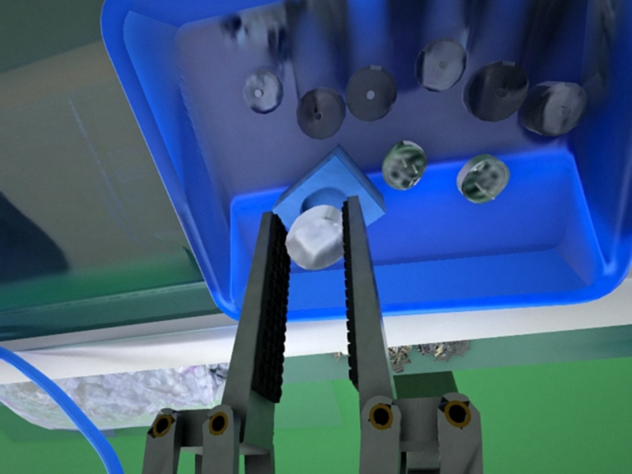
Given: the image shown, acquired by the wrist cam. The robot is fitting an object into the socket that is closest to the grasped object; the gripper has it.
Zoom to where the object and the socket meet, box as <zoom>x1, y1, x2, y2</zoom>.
<zoom>240, 130, 400, 290</zoom>
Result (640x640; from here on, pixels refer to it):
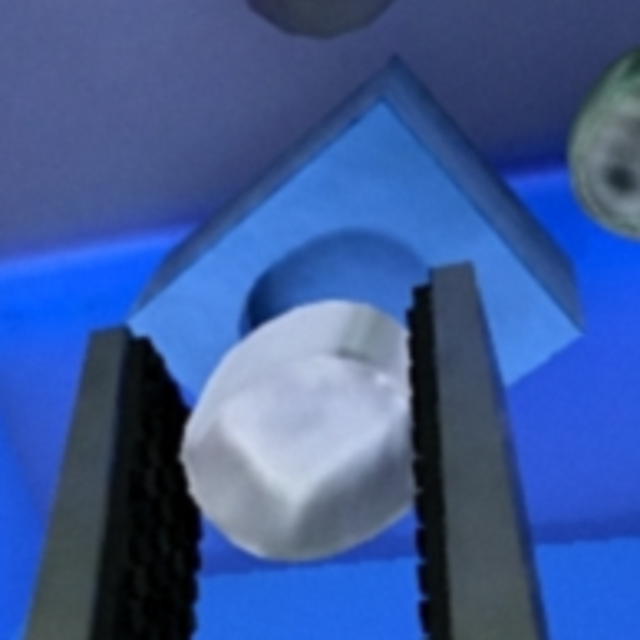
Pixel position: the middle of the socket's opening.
(341, 323)
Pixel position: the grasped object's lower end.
(322, 404)
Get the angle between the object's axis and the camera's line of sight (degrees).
26°
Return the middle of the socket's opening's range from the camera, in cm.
19.9 cm
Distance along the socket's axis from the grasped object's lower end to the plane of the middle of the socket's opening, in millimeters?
37.7 mm
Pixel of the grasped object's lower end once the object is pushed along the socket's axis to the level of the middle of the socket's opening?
(350, 295)
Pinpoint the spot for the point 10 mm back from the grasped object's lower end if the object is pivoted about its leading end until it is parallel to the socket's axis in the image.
(312, 441)
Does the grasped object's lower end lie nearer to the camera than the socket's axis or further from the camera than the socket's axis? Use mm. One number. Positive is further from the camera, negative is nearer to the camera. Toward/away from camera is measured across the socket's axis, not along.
-4.6
